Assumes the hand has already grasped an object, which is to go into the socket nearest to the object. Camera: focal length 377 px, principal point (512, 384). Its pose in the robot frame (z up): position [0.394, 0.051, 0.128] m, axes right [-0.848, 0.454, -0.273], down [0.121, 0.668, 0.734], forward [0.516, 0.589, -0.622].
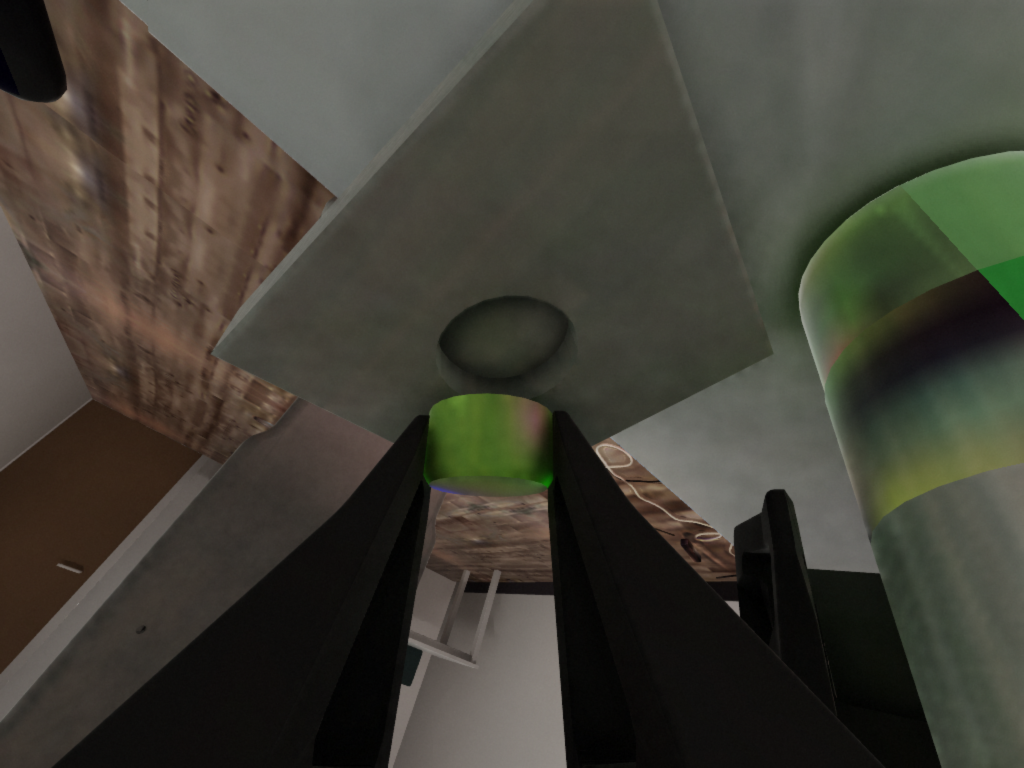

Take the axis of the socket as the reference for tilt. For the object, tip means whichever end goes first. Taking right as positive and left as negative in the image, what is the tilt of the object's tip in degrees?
10°
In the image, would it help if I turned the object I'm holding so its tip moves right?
No
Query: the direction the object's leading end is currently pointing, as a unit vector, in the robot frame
[0.09, -0.35, -0.93]
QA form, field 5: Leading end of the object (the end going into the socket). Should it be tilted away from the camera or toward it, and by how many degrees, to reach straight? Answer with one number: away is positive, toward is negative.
18°
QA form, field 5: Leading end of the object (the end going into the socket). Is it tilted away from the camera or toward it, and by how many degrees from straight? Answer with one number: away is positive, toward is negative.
-18°
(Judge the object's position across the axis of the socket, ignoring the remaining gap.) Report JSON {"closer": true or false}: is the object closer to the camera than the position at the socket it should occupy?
{"closer": false}
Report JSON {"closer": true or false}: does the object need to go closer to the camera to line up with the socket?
{"closer": true}
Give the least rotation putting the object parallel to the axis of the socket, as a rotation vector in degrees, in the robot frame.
[11, -16, 7]
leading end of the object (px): (491, 417)
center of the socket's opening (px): (508, 357)
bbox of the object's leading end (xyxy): [429, 393, 552, 436]
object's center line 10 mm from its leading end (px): (489, 457)
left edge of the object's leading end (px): (431, 417)
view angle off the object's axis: 70 deg
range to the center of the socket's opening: 9.1 cm
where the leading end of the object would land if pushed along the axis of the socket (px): (488, 393)
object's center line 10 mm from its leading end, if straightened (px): (495, 451)
